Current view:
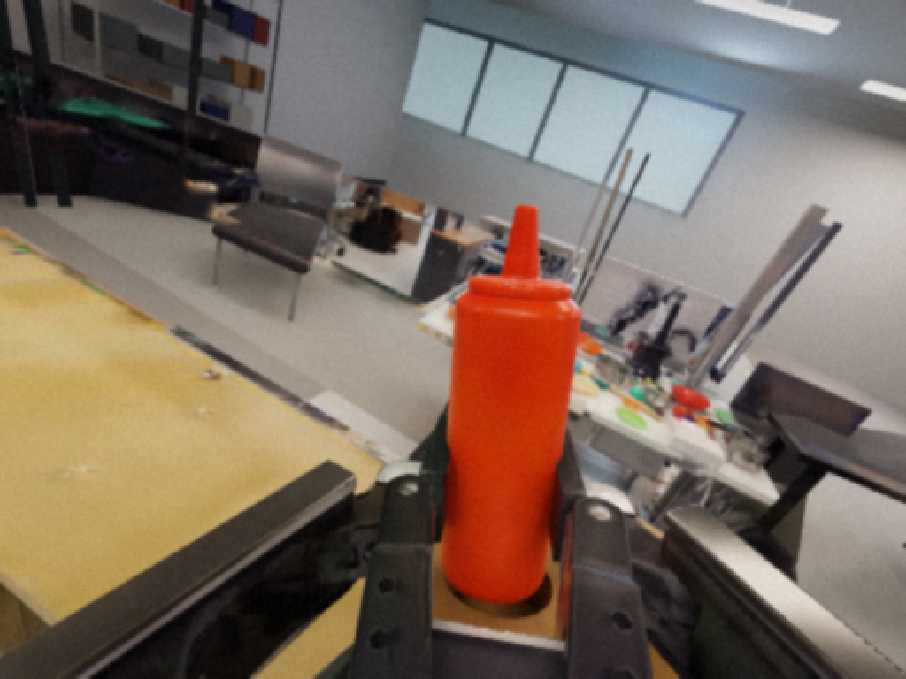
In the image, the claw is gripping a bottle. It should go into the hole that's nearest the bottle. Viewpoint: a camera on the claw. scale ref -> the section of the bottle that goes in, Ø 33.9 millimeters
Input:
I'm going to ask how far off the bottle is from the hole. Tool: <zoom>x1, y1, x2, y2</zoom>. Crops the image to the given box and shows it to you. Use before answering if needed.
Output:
<zoom>220, 179, 720, 679</zoom>
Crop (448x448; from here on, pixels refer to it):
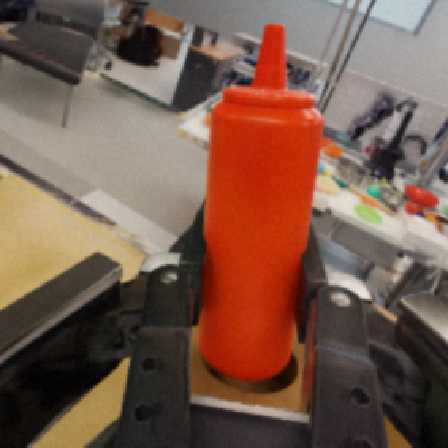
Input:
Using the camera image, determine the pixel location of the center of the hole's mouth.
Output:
[248, 356]
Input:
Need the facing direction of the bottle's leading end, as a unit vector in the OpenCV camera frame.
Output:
[-0.06, 0.97, 0.23]
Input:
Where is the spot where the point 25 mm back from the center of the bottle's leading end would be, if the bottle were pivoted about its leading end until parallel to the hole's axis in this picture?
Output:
[251, 279]
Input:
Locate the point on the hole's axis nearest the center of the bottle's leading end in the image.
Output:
[249, 346]
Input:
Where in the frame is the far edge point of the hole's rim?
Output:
[251, 329]
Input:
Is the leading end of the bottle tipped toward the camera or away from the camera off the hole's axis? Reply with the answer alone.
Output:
away
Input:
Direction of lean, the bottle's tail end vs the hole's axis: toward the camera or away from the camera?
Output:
toward
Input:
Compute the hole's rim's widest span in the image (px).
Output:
101 px
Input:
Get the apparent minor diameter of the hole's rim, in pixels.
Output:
62 px
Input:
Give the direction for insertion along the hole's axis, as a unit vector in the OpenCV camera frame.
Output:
[-0.10, 0.99, 0.09]
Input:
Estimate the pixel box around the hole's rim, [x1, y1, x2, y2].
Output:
[199, 327, 298, 393]
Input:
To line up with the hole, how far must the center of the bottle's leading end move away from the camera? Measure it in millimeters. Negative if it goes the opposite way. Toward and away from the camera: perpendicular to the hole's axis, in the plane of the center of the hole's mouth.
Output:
-0.1
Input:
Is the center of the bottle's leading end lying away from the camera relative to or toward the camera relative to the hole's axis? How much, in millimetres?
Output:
away, 0.1 mm
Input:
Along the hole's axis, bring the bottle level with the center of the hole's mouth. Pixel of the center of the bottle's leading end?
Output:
[242, 354]
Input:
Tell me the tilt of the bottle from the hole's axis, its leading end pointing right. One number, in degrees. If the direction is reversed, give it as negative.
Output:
+1
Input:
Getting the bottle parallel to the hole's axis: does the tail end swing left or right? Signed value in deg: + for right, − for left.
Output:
+1
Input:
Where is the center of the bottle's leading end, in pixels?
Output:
[243, 345]
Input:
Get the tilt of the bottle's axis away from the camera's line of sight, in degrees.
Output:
49 deg
